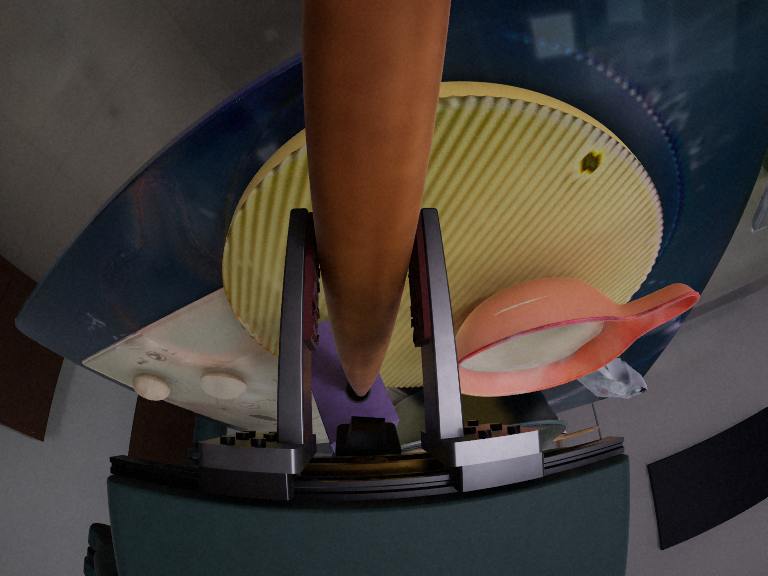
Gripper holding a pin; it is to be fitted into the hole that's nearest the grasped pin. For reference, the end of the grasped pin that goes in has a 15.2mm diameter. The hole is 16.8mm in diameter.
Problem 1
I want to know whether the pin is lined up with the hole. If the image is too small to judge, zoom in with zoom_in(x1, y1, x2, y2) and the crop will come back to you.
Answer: zoom_in(300, 320, 400, 420)
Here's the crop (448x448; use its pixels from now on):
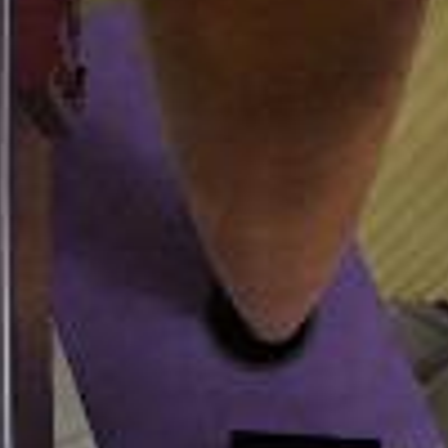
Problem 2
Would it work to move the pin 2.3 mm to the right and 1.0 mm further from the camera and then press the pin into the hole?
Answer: No. That move goes the wrong way. Swing the pin's tail end 4.5° further from the camera, pivoting on its leading end. Shift the pin 2.3 mm to the left and 1.0 mm further from the camera. Then slide it straight in.
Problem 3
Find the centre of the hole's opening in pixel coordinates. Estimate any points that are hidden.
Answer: [259, 317]
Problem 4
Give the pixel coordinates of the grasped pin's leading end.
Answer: [273, 321]
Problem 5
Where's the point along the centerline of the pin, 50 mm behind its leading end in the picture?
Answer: [275, 235]
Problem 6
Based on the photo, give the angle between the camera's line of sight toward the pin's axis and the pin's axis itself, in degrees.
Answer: 14.0°
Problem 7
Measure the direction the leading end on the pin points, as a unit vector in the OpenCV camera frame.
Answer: [-0.07, 0.51, 0.85]
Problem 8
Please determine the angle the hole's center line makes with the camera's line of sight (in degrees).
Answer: 18.6°
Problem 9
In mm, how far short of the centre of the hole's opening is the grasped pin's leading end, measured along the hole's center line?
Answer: 0.7 mm
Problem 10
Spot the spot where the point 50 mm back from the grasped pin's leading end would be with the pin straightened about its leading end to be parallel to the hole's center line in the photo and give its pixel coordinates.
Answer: [272, 209]
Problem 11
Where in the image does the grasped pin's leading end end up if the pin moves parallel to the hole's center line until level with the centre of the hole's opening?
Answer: [273, 322]
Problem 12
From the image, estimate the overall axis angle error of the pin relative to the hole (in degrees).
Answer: 4.5°
